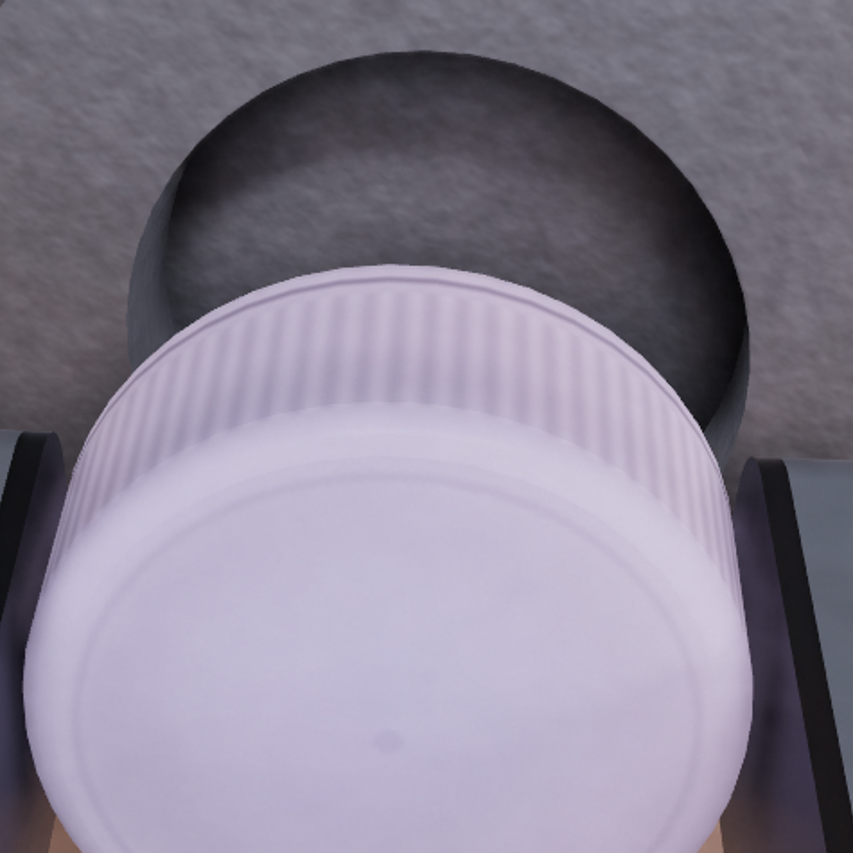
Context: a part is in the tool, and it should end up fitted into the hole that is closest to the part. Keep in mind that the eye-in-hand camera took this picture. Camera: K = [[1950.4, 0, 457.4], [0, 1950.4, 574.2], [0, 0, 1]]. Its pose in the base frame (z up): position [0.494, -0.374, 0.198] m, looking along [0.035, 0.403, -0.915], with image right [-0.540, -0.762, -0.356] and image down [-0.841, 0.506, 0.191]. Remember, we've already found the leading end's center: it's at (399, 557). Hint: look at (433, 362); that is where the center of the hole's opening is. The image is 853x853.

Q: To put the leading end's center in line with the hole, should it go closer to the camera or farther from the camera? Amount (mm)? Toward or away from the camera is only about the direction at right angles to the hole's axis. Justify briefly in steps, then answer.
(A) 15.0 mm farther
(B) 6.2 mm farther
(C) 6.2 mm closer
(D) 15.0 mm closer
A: Leading end at (399, 557), hole at (433, 362)
Gap along the axis ≈ 15.6 mm
Pushed straight in, it lands at (429, 444)
Its miss has a component of 79.9 px farther from the camera
Scale that way ≈ 12.96 px/mm
Offset = 79.9 / 12.96 = 6.2 mm
Final answer: C
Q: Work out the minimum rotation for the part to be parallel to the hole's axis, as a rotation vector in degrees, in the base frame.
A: [-3, 7, -1]
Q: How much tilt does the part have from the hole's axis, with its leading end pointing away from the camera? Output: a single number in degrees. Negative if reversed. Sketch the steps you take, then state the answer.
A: Leading end at (399, 557)
10 mm back along its center line: (396, 651)
If it were straight, that would be at (376, 642)
The difference has a component of 3.2 px farther from the camera
At about 14.11 px/mm, that's 3.2 / 14.11 = 0.2 mm
Its rear end leans asin(0.2 / 10) = 1° that way, so its leading end points closer to the camera
Final answer: -1
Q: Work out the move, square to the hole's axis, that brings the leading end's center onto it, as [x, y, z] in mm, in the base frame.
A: [4.2, -4.3, 1.8]
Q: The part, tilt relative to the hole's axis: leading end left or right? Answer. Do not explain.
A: left
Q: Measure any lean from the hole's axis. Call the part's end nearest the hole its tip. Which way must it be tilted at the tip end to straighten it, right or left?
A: right
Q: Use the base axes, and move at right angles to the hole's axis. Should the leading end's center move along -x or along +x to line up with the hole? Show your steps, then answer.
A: Move right ≈ -1.3 mm, along [-0.75, -0.58, -0.32]
Move farther from the camera ≈ -6.2 mm, along [-0.53, 0.81, -0.23]
x: -1.3 × -0.75 + -6.2 × -0.53 = 4.3 mm
Final answer: +x
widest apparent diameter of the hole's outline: 629 px
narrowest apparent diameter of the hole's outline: 567 px
